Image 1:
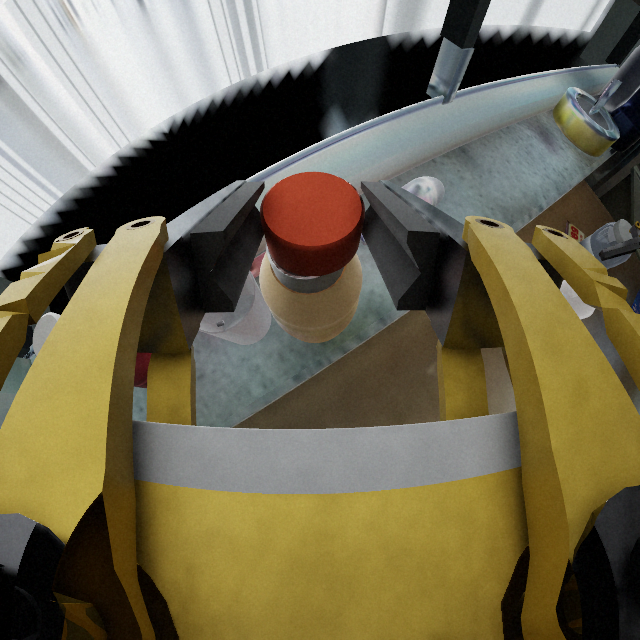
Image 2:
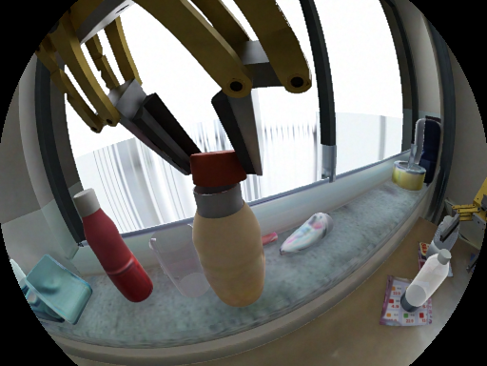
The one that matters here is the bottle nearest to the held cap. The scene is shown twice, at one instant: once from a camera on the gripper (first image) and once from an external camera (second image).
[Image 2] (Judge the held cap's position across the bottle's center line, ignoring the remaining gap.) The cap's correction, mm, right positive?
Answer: -4 mm
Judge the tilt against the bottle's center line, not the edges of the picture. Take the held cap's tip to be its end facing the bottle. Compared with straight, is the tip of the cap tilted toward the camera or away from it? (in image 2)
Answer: The tip is tilted 7° toward the camera.
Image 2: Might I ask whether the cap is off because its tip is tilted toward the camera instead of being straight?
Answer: Yes
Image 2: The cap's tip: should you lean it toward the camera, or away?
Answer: away
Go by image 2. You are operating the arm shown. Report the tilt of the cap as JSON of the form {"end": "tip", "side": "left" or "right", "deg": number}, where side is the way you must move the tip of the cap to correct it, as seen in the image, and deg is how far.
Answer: {"end": "tip", "side": "right", "deg": 4}
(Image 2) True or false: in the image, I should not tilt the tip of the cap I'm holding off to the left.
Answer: True
